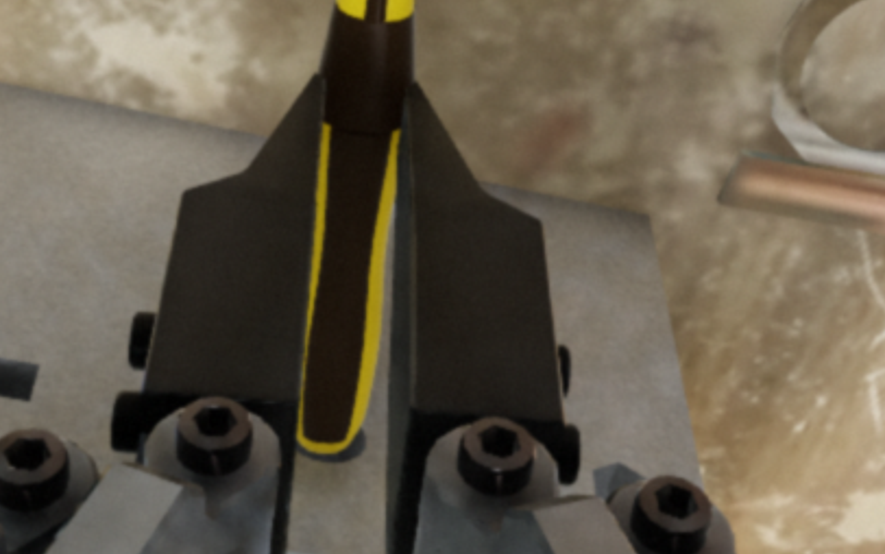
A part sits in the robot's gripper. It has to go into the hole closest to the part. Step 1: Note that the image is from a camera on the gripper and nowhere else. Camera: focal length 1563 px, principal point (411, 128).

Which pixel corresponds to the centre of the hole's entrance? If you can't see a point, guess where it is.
(324, 434)

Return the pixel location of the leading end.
(322, 446)

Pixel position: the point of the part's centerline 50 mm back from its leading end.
(352, 197)

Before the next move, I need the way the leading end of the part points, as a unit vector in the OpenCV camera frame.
[-0.11, 0.73, 0.68]

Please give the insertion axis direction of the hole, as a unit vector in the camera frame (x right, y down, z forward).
[-0.25, 0.79, 0.56]

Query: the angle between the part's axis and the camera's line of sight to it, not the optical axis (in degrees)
35.8°

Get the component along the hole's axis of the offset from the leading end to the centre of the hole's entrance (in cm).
0.13 cm

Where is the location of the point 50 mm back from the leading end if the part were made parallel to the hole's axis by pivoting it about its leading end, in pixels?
(409, 169)

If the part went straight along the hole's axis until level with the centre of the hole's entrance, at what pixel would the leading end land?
(320, 452)

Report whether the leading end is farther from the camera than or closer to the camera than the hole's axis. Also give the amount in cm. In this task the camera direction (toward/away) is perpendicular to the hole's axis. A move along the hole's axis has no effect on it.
Closer, 0.35 cm

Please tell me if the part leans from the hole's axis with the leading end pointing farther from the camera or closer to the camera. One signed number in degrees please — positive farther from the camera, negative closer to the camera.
+9.0

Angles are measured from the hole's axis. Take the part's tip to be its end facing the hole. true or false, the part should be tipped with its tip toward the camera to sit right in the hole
true

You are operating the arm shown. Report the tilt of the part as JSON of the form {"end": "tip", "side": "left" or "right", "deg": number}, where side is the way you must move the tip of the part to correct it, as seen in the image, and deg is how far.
{"end": "tip", "side": "left", "deg": 6.4}

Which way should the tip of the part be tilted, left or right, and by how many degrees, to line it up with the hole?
Left, 6.4 degrees
